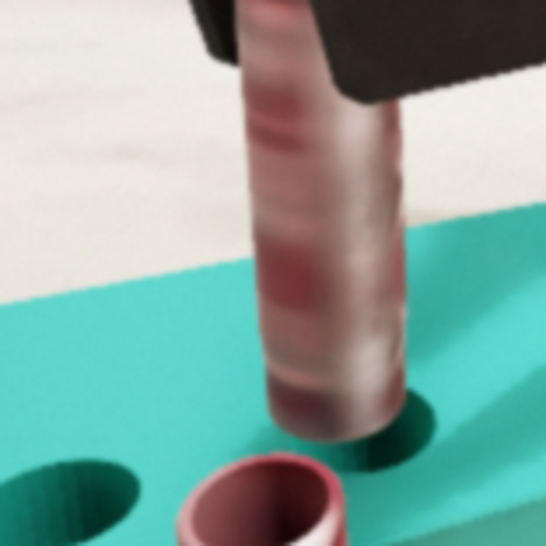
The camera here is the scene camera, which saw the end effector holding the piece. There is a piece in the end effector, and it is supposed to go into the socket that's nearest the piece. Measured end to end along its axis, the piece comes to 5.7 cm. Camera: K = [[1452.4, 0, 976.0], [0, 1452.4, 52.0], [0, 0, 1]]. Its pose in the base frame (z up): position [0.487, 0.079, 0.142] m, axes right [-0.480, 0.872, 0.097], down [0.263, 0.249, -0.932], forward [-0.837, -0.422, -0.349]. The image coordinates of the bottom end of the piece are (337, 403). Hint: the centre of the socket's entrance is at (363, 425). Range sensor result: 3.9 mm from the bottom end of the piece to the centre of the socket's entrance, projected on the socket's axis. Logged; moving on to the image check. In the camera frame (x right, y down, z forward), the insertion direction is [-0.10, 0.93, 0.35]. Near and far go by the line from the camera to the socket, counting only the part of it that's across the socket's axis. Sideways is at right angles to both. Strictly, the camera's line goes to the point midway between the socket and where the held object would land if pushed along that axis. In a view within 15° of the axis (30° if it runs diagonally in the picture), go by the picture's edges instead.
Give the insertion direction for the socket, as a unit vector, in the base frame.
[0.00, 0.00, -1.00]
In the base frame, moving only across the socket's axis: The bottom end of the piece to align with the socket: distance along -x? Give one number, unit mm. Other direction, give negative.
2.5
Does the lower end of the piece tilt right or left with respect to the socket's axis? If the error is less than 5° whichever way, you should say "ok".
ok
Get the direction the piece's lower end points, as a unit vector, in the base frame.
[0.00, -0.02, -1.00]
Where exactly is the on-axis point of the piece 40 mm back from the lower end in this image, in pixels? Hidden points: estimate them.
(319, 55)
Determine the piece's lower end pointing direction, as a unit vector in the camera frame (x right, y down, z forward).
[-0.12, 0.92, 0.36]
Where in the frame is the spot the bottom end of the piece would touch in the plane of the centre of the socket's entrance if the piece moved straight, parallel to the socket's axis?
(339, 434)
